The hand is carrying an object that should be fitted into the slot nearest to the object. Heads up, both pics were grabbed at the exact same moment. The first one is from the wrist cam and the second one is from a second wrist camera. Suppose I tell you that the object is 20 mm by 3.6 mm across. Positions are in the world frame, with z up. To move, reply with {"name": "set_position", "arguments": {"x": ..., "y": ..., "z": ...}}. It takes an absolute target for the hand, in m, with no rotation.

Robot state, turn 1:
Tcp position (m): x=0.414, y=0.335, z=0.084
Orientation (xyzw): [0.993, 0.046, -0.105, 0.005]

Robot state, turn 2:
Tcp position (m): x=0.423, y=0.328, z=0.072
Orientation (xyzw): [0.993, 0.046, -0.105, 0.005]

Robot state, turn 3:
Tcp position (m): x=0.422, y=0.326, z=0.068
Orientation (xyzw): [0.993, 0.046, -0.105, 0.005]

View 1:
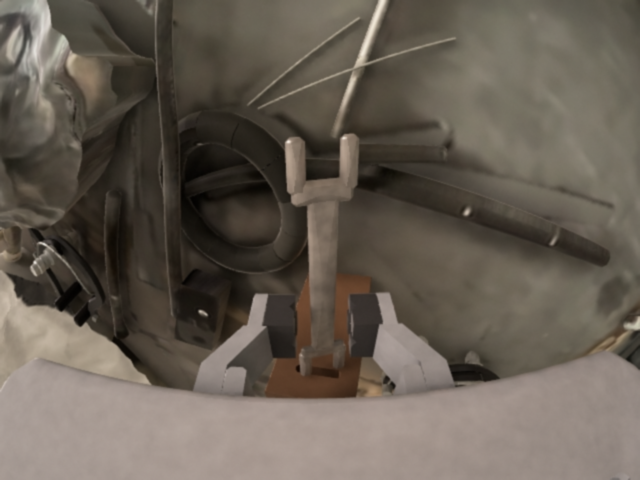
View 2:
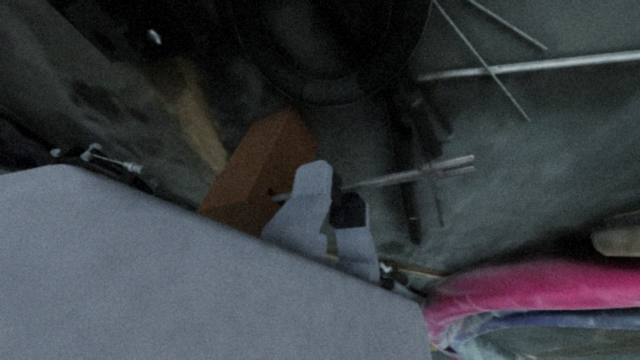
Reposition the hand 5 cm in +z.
{"name": "set_position", "arguments": {"x": 0.422, "y": 0.326, "z": 0.118}}
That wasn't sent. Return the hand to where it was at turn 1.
{"name": "set_position", "arguments": {"x": 0.414, "y": 0.335, "z": 0.084}}
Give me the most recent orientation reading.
[0.993, 0.046, -0.105, 0.005]
